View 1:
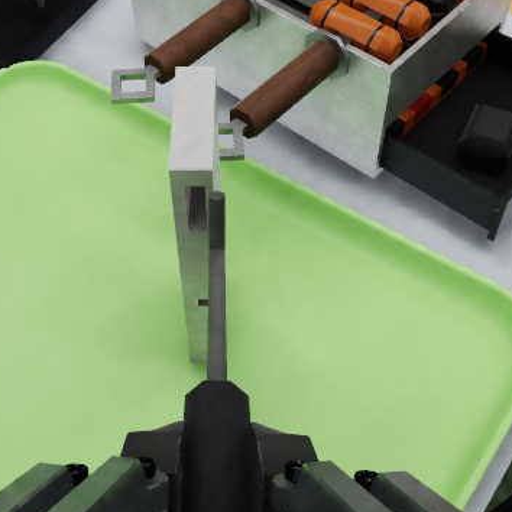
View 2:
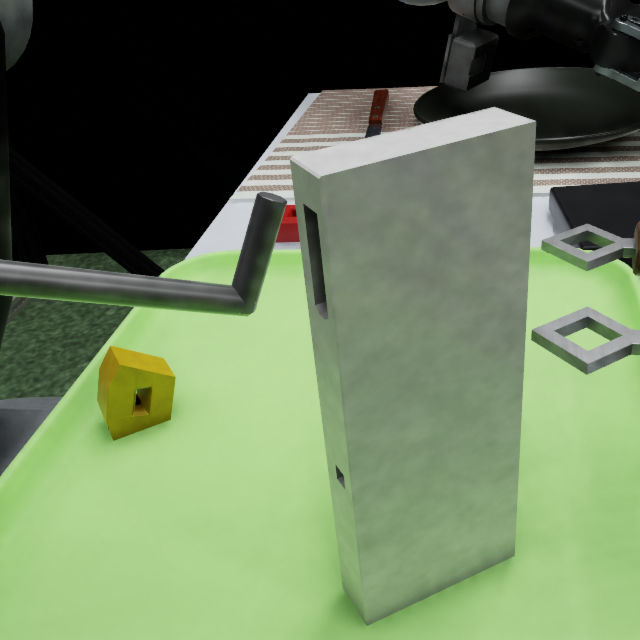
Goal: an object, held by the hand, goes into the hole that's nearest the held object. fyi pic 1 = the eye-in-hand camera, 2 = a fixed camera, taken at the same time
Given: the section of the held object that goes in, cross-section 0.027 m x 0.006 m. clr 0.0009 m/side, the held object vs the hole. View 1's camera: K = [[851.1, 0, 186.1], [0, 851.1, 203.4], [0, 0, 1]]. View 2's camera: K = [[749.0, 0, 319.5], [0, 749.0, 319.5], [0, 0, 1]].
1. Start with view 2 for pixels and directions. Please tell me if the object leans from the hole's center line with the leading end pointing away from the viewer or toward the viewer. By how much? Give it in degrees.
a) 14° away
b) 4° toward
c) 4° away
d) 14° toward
a

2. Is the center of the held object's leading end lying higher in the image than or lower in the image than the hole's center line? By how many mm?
Higher, 4.5 mm

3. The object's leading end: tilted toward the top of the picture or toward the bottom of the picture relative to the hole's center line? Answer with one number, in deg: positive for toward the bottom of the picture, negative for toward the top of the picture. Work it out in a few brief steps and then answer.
Leading end at (267, 258)
30 mm back along its center line: (130, 239)
If it were straight, that would be at (130, 298)
The difference has a component of 54.3 px toward the top of the picture
At about 5.1 px/mm, that's 54.3 / 5.1 = 10.6 mm
Its tail end leans asin(10.6 / 30) = 21° that way, so its leading end points toward the bottom of the picture
Final answer: 21

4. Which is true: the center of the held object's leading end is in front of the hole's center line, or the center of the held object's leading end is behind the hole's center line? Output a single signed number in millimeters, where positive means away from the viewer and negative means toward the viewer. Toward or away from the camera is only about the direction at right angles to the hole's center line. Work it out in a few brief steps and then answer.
View 2: leading end at (267, 258), hole at (316, 265)
View 1: leading end at (216, 223), hole at (196, 209)
Let g be the gap along the axis, d the offset away from view 2's camera, and s the offset downward in view 2
s ≈ -4.5 mm
In view 2 it looks 9.6 mm out along the axis: 0.94 g + 0.33 d = 9.6
In view 1 it looks 7.8 mm across the axis (right is positive): -0.85 d + 0.53 s = 7.8
Solving: g = 14.4 mm, d = -12.0 mm
Final answer: -12.0

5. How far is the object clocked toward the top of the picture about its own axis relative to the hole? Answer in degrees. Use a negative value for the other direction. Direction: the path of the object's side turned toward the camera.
-1

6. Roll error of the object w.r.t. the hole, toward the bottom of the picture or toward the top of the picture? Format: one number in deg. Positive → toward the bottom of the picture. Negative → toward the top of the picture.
1

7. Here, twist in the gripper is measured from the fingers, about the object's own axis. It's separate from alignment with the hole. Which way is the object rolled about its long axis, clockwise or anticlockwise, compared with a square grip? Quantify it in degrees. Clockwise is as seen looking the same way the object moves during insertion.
Anticlockwise, 1°
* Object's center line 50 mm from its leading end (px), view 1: (216, 296)
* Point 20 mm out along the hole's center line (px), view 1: (194, 251)
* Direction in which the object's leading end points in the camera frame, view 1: [0.03, -0.44, 0.90]
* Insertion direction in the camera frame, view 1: [0.04, -0.77, 0.63]
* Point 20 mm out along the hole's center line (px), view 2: (236, 288)
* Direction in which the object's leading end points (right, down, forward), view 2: [0.85, 0.08, 0.52]
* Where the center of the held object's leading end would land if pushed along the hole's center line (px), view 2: (328, 241)
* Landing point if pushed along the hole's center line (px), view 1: (217, 194)
